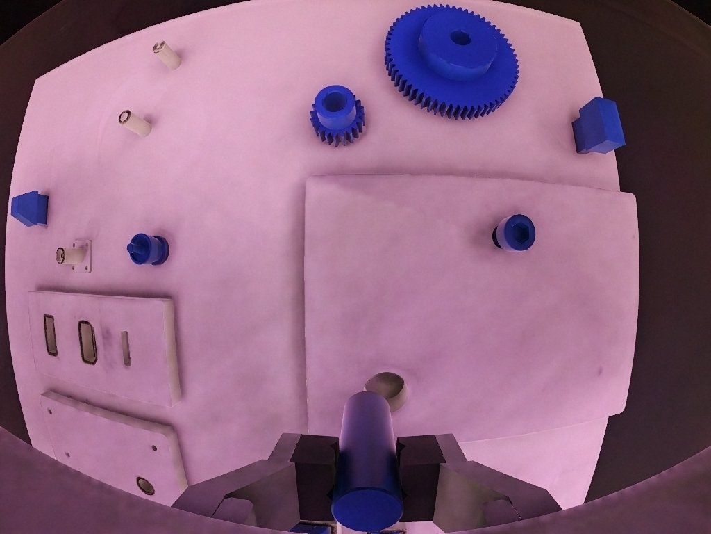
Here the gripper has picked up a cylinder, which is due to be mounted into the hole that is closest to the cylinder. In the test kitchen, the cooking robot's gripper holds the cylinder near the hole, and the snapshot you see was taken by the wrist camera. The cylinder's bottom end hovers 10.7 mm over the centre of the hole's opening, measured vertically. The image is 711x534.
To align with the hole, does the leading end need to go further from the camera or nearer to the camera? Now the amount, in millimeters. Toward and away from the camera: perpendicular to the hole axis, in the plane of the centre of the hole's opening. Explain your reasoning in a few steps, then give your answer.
Leading end at (366, 410), hole at (385, 393)
Gap along the axis ≈ 10.7 mm
Pushed straight in, it lands at (367, 399)
Its miss has a component of 4.8 px further from the camera
Scale that way ≈ 2.4 px/mm
Offset = 4.8 / 2.4 = 2.0 mm
Answer: Nearer, 2.0 mm

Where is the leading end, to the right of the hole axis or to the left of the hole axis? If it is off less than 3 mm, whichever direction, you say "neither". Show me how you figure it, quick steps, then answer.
Leading end at (366, 410), hole at (385, 393)
Gap along the axis ≈ 10.7 mm
Pushed straight in, it lands at (367, 399)
Its miss has a component of 19.2 px to the left
Scale that way ≈ 2.66 px/mm
Offset = 19.2 / 2.66 = 7.2 mm
Answer: Left

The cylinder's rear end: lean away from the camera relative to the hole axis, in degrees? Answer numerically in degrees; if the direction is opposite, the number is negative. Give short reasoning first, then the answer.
If it were straight, the cylinder would be seen about 25° from end-on
It's seen about 29° from end-on
Its rear end leans 29 - 25 = 4° further from the camera, so its leading end points nearer to the camera
Answer: +4

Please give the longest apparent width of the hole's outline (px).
45 px

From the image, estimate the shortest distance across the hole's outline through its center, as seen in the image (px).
40 px

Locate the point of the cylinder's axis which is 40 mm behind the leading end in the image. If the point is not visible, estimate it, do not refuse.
(366, 486)

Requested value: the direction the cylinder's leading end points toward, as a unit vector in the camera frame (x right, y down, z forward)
[0.03, -0.08, 1.00]

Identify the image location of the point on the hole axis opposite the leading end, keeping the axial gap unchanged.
(387, 404)
